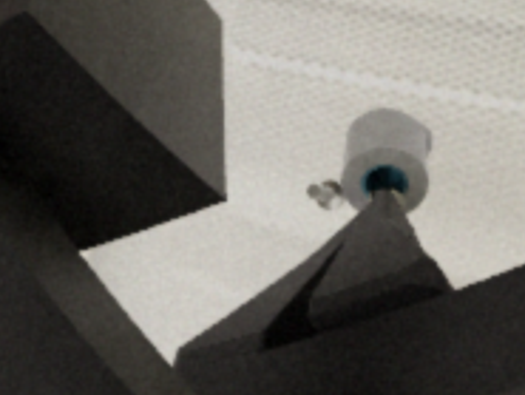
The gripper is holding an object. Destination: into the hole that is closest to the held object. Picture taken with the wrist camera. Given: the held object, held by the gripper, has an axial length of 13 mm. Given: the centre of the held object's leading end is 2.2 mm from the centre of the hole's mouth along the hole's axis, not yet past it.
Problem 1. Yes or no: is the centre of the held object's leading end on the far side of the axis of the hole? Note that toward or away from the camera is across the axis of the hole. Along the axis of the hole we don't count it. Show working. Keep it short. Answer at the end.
Leading end at (387, 197), hole at (384, 184)
Gap along the axis ≈ 2.2 mm
Pushed straight in, it lands at (387, 193)
Its miss has a component of 8.5 px away from the camera
Scale that way ≈ 3.17 px/mm
Offset = 8.5 / 3.17 = 2.7 mm
So: yes
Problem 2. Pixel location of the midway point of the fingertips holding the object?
(387, 218)
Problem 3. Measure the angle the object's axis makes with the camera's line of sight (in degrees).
34
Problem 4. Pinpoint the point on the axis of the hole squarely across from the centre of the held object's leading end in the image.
(384, 189)
